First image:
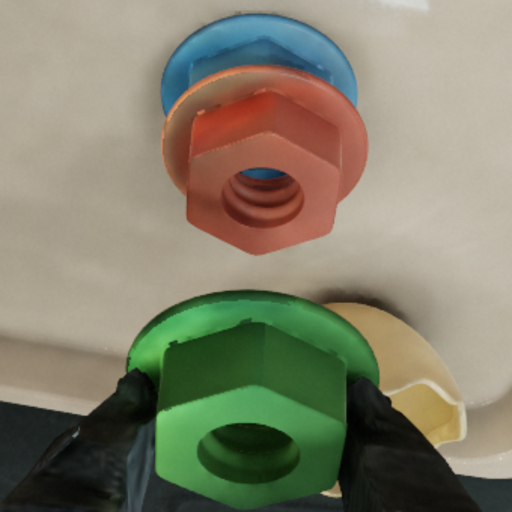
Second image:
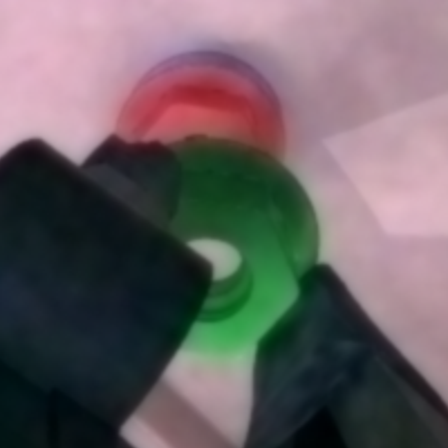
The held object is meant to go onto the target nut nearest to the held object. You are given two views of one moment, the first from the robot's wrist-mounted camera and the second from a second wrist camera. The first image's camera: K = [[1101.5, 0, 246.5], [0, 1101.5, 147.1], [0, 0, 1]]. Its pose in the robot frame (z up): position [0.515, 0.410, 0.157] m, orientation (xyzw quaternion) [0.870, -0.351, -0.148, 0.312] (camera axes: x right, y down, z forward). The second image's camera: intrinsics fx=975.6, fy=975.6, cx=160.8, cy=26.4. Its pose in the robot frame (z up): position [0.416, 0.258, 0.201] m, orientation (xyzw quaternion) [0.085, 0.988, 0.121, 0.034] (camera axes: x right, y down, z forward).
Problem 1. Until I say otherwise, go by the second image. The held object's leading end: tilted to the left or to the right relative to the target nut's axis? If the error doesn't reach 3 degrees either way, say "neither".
neither

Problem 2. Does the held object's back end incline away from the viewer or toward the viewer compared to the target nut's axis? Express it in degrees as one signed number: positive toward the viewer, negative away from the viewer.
-0.7

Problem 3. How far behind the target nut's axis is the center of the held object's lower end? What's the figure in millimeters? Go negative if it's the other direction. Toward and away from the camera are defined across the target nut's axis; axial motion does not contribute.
-2

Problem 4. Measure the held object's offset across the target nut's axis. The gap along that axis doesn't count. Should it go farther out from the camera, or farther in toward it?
Farther out from the camera, 2 mm.

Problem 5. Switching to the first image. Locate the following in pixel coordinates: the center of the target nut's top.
(262, 199)

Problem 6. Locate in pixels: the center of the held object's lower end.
(252, 372)

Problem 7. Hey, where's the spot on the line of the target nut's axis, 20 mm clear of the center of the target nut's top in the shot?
(257, 294)

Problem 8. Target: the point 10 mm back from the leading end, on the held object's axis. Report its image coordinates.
(249, 433)

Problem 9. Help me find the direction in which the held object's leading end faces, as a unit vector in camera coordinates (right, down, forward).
[0.04, -0.64, 0.77]

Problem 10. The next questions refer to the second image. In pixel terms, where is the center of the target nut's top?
(199, 167)

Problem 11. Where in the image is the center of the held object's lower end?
(207, 238)

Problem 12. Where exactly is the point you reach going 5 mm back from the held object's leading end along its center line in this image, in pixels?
(206, 253)

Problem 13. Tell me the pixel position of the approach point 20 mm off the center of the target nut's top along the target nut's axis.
(198, 213)

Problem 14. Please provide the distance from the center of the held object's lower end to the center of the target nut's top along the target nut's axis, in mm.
32

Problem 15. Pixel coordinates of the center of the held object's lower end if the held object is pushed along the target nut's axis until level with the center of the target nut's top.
(207, 160)

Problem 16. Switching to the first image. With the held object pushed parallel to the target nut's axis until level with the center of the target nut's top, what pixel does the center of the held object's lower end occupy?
(259, 209)
